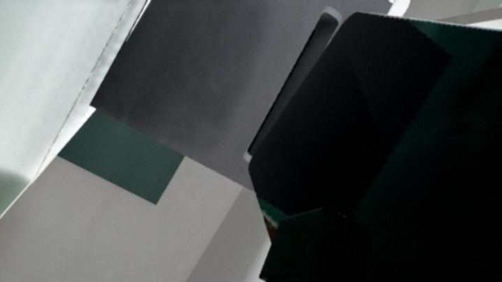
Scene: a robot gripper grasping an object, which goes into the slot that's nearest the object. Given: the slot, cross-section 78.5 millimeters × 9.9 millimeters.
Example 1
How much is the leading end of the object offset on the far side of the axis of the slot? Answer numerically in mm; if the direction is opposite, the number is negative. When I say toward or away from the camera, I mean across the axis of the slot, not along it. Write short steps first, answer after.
Leading end at (304, 95), slot at (293, 86)
Gap along the axis ≈ 34.7 mm
Pushed straight in, it lands at (277, 93)
Its miss has a component of 15.0 px toward the camera
Scale that way ≈ 1.96 px/mm
Offset = 15.0 / 1.96 = 7.7 mm
So: -7.7
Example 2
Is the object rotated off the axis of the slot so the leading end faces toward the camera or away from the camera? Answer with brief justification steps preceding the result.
Leading end at (304, 95)
50 mm back along its center line: (338, 127)
If it were straight, that would be at (361, 99)
The difference has a component of 19.3 px toward the camera
At about 2.9 px/mm, that's 19.3 / 2.9 = 6.7 mm
Its tail end leans asin(6.7 / 50) = 8° that way, so its leading end points away from the camera
So: Away
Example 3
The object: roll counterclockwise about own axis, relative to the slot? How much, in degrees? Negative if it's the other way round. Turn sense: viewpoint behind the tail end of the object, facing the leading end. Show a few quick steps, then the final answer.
Across its leading end, its midline runs from (257, 162) to (353, 23)
Matched to the slot, that would run from (260, 163) to (351, 21)
So it's rolled about 2° clockwise
So: -2
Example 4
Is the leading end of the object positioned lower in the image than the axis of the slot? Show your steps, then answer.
Leading end at (304, 95), slot at (293, 86)
Gap along the axis ≈ 34.7 mm
Pushed straight in, it lands at (277, 93)
Its miss has a component of 7.6 px down in the image
Scale that way ≈ 2.08 px/mm
Offset = 7.6 / 2.08 = 3.7 mm
So: Yes
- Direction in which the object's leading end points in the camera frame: [-0.09, -0.31, 0.95]
